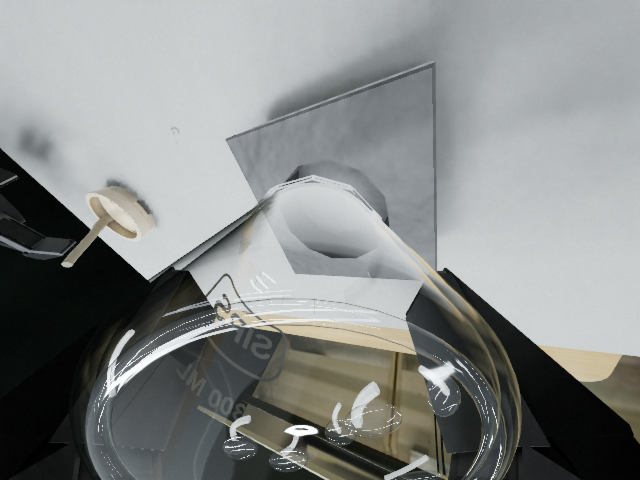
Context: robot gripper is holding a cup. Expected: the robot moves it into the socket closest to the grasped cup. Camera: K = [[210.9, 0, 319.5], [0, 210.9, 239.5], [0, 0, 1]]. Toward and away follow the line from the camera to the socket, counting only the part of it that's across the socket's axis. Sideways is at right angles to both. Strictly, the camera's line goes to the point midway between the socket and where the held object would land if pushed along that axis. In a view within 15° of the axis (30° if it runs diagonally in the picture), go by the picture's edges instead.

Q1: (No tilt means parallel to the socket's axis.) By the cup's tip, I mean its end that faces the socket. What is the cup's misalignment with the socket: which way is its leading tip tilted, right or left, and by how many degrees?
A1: Left, 9 degrees

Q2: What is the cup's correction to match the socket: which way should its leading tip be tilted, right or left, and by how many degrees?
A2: Right, 9 degrees

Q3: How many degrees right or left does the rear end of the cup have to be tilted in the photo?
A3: 9° left.

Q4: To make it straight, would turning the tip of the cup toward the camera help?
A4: Yes

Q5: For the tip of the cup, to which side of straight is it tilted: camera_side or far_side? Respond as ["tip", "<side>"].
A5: ["tip", "far_side"]

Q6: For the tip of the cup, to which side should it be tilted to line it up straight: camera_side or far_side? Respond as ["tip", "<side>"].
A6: ["tip", "camera_side"]
